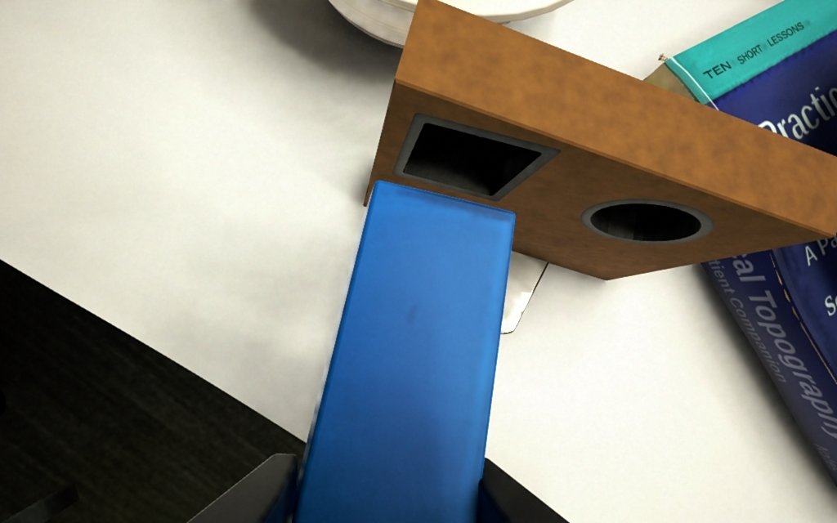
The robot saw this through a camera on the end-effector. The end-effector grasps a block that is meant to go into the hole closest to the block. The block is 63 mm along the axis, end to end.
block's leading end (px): (426, 219)
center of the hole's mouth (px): (463, 164)
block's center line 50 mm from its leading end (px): (380, 445)
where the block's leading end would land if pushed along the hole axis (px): (451, 125)
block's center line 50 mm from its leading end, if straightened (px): (369, 439)
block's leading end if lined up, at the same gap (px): (443, 245)

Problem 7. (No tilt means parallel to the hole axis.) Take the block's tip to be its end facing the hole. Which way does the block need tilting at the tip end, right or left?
Right

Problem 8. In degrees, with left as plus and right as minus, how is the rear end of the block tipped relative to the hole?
-3°

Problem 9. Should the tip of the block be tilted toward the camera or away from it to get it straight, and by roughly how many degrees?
Toward the camera, 4°

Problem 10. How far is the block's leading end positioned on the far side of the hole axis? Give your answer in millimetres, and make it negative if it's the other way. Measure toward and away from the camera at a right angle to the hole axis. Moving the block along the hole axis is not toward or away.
-18.8
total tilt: 5 degrees
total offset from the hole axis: 19.7 mm
